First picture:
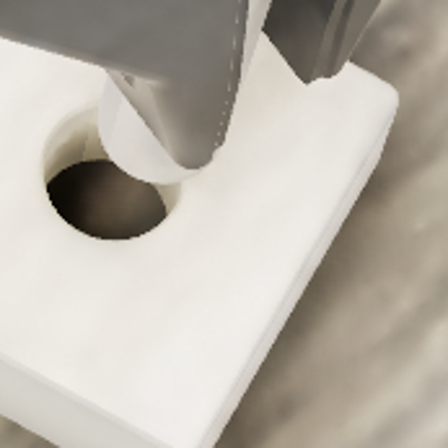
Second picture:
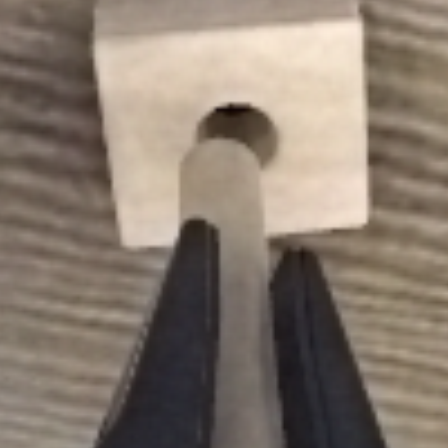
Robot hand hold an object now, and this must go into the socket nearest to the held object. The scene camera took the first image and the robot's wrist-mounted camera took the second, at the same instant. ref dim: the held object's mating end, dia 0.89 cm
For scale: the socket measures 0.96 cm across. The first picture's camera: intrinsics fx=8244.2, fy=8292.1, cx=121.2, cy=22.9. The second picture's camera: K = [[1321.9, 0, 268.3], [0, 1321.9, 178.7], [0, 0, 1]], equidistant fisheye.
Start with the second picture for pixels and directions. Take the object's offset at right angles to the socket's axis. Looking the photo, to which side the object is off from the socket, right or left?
Left
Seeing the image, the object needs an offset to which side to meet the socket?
The right
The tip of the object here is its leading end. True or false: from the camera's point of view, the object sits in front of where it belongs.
True
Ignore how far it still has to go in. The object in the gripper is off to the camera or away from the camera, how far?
To the camera, 2 mm.
